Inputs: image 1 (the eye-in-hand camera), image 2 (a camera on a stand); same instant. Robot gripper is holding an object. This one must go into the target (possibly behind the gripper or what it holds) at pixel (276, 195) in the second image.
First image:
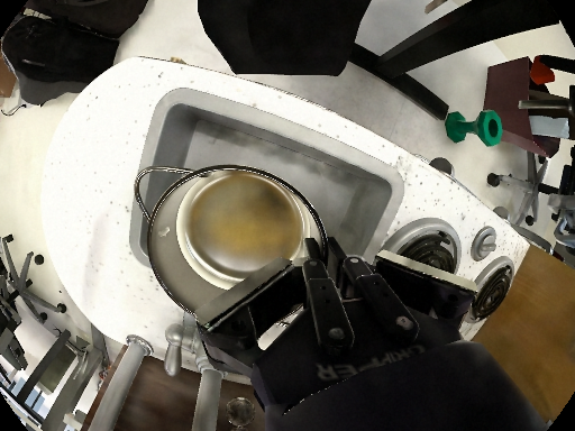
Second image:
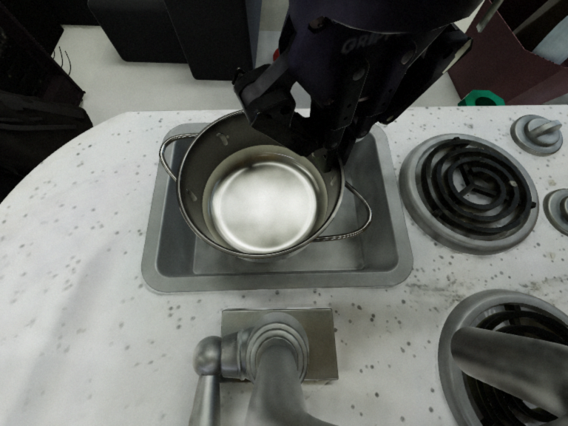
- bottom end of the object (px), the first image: [243, 229]
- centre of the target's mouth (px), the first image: [258, 221]
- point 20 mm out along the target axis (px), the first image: [256, 229]
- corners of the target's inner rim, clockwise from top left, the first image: [170, 100], [396, 185], [330, 312], [138, 252]
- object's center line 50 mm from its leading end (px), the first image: [235, 255]
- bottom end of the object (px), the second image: [266, 204]
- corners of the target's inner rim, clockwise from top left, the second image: [175, 133], [373, 130], [400, 270], [153, 277]
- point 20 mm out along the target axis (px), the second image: [276, 186]
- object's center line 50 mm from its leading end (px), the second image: [262, 180]
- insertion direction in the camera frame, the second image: [-0.01, 0.35, 0.94]
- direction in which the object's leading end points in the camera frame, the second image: [0.00, 0.34, 0.94]
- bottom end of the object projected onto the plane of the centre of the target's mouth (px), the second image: [266, 205]
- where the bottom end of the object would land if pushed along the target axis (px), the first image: [243, 228]
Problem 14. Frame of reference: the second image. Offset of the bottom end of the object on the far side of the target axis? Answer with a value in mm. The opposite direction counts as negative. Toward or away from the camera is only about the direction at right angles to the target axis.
-10.4
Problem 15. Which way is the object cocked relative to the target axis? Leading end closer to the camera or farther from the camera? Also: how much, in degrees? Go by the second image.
0°
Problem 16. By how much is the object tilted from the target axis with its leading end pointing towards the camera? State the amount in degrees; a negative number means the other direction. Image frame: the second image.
0
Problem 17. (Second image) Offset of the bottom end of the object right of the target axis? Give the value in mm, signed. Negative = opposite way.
-10.9
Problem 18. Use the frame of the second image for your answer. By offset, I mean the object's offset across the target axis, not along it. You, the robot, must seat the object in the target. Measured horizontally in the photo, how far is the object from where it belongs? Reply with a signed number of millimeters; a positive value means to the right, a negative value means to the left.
-10.9 mm
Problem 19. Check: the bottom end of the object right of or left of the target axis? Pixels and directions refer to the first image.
left
